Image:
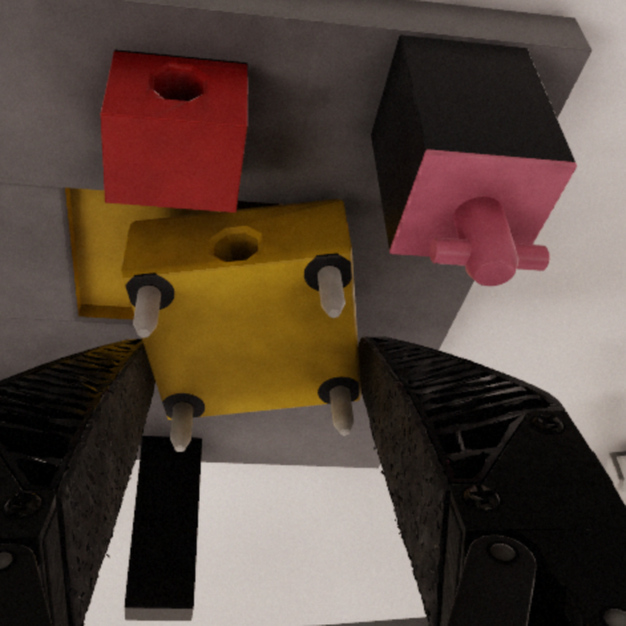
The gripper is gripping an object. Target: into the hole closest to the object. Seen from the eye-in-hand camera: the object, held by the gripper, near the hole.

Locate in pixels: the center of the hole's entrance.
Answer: (172, 268)

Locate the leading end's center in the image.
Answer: (250, 285)

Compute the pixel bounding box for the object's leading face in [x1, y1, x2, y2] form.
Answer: [131, 195, 352, 361]

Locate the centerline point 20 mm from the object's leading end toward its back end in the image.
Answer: (250, 348)

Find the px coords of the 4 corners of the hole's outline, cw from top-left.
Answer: (60, 188), (285, 205), (261, 331), (75, 321)

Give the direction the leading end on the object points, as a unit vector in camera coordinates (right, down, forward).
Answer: [-0.04, -0.62, 0.79]

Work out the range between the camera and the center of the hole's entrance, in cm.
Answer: 18.2 cm

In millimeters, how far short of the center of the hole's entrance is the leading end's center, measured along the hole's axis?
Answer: 5.4 mm

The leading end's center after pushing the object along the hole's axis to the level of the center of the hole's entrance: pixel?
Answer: (250, 267)

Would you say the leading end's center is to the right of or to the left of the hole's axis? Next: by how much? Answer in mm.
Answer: 18.4 mm right

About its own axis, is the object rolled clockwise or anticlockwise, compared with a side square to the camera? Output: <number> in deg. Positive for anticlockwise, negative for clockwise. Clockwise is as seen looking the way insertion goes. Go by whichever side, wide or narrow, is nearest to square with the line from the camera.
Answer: 7.1

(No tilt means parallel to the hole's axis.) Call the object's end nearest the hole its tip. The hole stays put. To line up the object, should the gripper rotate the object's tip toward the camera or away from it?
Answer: Rotate the tip 9.4° toward the camera.

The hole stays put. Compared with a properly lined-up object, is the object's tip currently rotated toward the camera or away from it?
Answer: The tip is rotated 9.4° away from the camera.

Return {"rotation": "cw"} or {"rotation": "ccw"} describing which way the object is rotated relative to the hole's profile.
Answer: {"rotation": "ccw"}

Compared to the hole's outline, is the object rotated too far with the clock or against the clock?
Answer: against

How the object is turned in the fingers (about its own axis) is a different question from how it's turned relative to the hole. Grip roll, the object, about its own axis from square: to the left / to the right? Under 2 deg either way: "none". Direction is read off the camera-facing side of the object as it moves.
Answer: Left

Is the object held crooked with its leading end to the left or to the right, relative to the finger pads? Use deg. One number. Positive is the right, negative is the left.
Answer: -0.2
